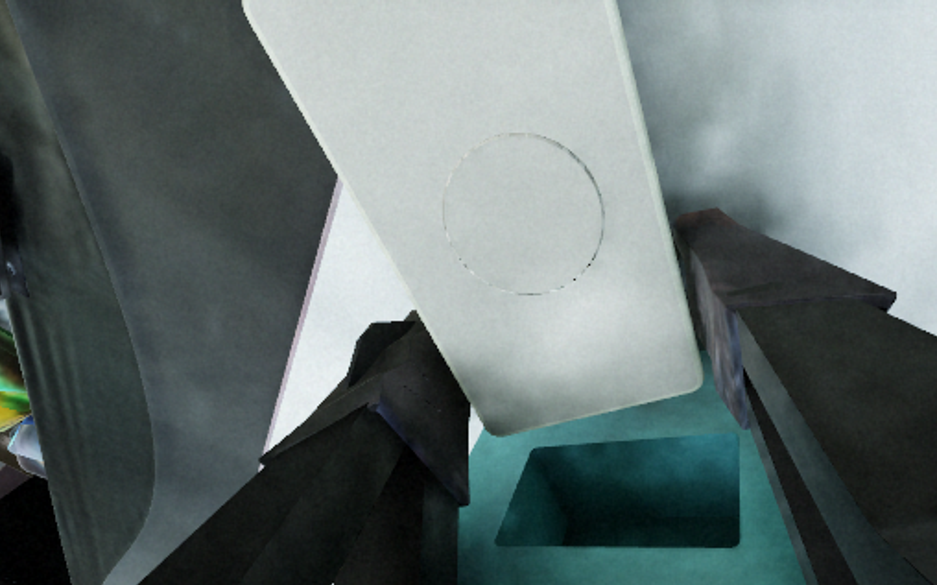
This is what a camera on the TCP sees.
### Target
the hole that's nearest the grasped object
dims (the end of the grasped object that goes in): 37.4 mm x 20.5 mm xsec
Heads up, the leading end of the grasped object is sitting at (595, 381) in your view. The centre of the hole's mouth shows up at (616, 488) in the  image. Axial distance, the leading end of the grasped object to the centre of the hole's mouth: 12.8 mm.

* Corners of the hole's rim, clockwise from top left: (532, 447), (738, 431), (740, 548), (492, 546)
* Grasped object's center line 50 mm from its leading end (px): (470, 77)
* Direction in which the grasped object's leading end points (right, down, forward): [0.34, 0.79, 0.51]
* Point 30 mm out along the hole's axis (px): (555, 344)
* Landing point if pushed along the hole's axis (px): (615, 433)

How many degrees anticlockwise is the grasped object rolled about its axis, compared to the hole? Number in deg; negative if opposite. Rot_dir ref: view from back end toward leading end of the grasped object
11

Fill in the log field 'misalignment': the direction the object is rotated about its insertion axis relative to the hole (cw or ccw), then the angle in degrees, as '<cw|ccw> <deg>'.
ccw 11

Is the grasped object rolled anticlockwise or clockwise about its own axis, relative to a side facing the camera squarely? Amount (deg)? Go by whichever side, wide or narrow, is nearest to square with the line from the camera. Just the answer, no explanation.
Clockwise, 14 deg

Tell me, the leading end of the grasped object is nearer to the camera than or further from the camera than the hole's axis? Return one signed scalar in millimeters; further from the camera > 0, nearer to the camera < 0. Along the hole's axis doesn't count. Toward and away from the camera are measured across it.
13.3

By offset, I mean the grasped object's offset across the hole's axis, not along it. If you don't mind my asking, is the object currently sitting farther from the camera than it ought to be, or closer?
farther

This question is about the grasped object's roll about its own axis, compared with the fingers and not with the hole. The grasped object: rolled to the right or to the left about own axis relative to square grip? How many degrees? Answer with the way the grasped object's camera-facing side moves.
Left, 1 deg

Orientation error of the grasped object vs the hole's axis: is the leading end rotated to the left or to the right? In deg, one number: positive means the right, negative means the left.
1
